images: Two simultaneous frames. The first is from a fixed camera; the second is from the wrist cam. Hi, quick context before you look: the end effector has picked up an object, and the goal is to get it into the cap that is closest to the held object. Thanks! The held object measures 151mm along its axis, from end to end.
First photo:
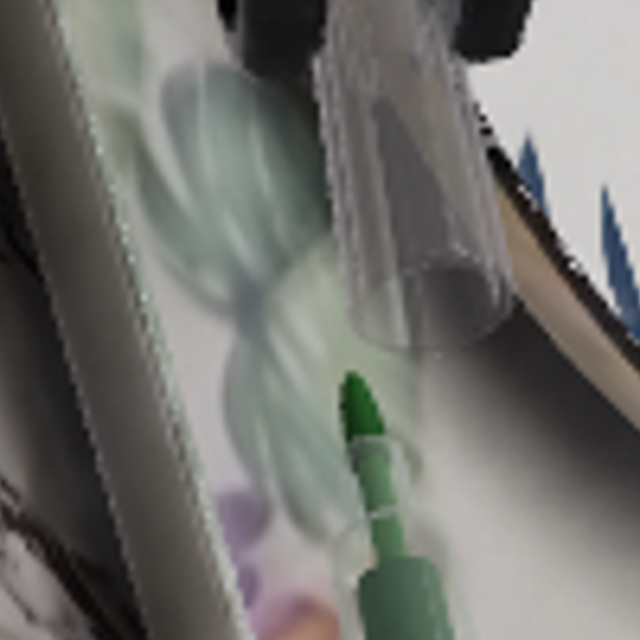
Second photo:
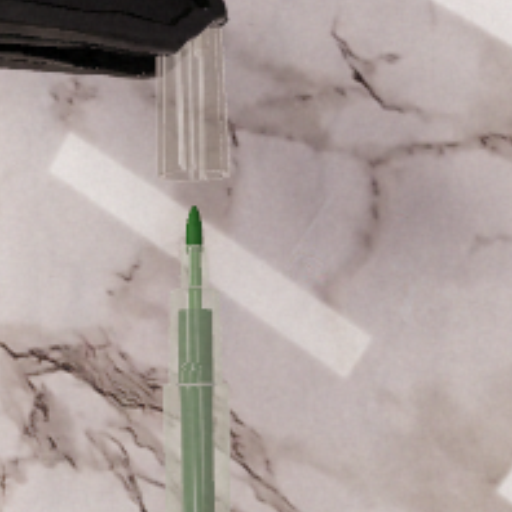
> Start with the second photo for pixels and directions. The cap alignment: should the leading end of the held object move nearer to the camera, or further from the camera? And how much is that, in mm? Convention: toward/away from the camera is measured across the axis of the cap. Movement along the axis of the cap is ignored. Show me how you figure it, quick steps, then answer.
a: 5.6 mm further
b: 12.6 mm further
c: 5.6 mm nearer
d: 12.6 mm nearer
The second photo: leading end at (194, 205), cap at (193, 175)
The first photo: leading end at (350, 372), cap at (432, 306)
Let g be the gap along the axis, d the offset away from the second photo's camera, and s the offset to the right in the second photo
s ≈ -0.1 mm
In the second photo it looks 4.5 mm out along the axis: 0.99 g + 0.17 d = 4.5
In the first photo it looks -5.6 mm across the axis (right is positive): -1.0 d + 0.07 s = -5.6
Solving: g = 3.6 mm, d = 5.6 mm
Answer: c

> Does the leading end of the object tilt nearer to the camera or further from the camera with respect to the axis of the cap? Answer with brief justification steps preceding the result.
If it were straight, the object would be seen about 82° from end-on
It's seen about 79° from end-on
Its tail end leans 82 - 79 = 3° nearer to the camera, so its leading end points further from the camera
Answer: further

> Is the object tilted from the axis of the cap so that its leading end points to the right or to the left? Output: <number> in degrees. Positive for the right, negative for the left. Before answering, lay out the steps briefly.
Leading end at (194, 205)
30 mm back along its center line: (196, 404)
If it were straight, that would be at (201, 403)
The difference has a component of 5.2 px to the left
At about 6.71 px/mm, that's 5.2 / 6.71 = 0.8 mm
Its tail end leans asin(0.8 / 30) = 2° that way, so its leading end points to the right
Answer: 2

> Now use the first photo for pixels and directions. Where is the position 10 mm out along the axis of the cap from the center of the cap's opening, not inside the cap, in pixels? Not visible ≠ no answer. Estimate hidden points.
(454, 437)

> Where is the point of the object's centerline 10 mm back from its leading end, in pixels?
(379, 501)

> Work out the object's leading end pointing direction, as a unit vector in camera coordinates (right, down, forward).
[-0.29, -0.72, 0.63]

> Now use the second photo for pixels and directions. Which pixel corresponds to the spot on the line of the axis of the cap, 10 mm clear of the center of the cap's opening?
(196, 243)

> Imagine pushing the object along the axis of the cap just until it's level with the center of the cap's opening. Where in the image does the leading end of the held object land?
(193, 181)

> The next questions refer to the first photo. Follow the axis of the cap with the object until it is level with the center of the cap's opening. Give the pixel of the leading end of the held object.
(343, 325)
